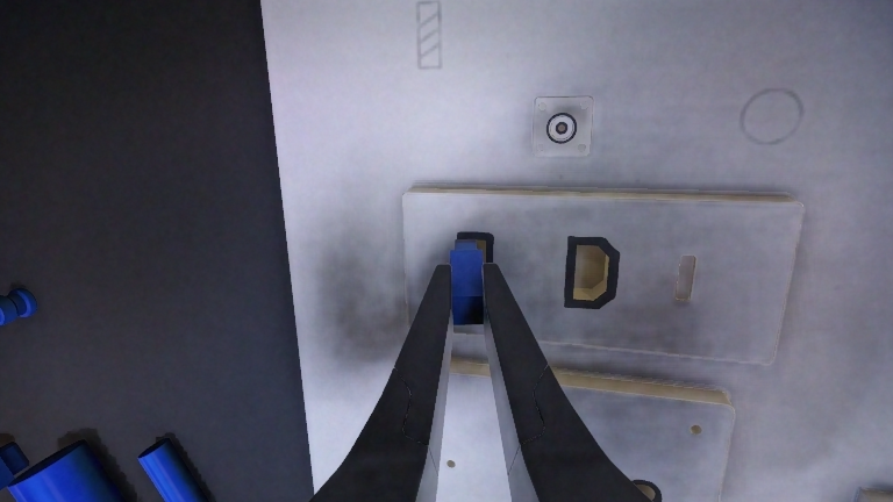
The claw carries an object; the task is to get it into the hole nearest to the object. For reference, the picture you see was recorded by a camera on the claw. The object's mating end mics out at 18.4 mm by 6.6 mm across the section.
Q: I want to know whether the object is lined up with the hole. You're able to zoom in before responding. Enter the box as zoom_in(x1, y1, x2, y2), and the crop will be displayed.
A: zoom_in(400, 200, 550, 350)
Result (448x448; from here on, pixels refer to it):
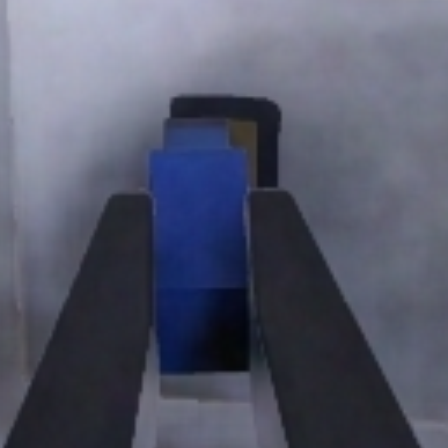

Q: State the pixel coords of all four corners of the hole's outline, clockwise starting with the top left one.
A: [190, 116], [258, 120], [256, 287], [190, 281]

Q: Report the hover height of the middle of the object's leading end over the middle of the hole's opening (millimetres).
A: 3.3

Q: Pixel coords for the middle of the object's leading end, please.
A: [197, 192]

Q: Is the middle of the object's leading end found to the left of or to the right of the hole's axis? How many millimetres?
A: 2.4 mm left

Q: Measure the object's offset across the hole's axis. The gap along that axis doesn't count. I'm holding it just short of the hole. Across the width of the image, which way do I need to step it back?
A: To the right.

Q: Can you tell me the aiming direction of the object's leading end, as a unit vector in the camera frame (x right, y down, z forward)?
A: [0.01, -0.48, 0.88]

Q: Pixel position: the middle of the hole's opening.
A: [223, 203]

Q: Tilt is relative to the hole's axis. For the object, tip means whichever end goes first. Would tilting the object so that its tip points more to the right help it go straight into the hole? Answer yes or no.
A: yes

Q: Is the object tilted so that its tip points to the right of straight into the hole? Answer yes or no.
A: no

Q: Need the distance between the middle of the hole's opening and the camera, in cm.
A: 15.7 cm

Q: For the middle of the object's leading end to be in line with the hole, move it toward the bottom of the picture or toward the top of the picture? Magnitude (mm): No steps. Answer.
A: 2.1 mm down

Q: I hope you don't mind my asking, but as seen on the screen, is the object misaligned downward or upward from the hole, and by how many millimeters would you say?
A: Upward, 2.1 mm

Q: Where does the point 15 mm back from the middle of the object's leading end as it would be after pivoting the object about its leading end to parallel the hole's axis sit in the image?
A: [167, 237]

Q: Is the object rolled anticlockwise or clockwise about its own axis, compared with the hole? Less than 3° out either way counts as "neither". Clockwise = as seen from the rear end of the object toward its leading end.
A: neither

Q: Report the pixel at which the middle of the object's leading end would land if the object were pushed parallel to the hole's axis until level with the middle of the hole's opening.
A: [203, 183]

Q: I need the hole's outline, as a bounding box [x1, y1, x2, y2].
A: [190, 116, 258, 287]

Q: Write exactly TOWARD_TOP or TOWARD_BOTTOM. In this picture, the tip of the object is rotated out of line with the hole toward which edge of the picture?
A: TOWARD_TOP

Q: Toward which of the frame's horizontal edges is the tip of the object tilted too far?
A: Toward the top edge
